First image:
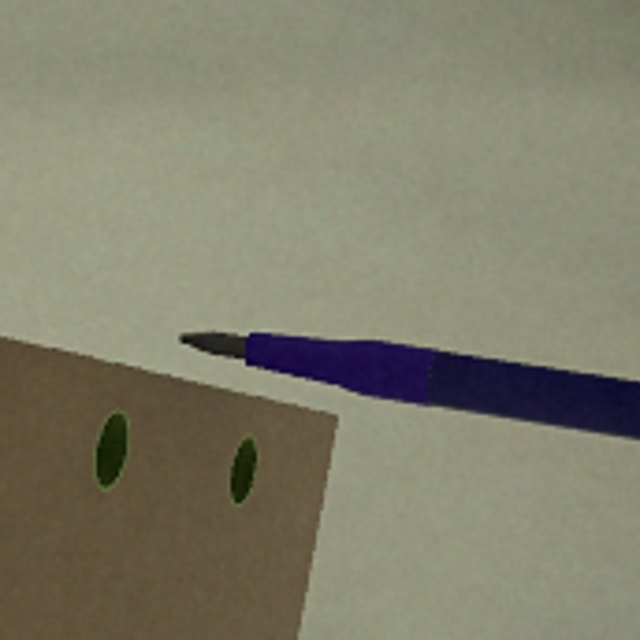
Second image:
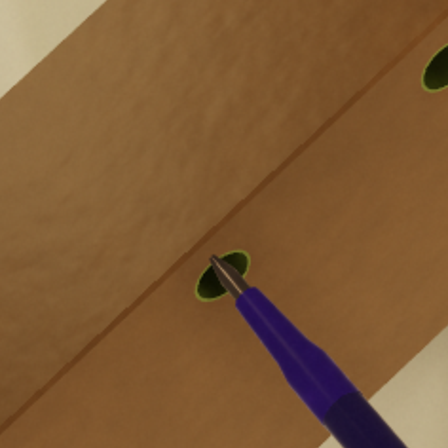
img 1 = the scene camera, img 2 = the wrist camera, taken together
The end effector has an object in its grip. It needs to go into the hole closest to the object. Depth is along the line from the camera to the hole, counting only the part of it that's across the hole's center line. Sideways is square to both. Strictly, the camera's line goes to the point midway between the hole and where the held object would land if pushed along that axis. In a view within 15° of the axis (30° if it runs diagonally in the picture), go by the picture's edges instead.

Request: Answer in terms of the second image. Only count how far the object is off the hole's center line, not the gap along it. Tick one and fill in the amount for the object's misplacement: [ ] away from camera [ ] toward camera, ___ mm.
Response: Toward camera, 9.3 mm

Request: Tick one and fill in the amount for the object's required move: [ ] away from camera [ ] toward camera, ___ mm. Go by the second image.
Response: Away from camera, 9.3 mm

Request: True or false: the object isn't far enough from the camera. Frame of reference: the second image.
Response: True
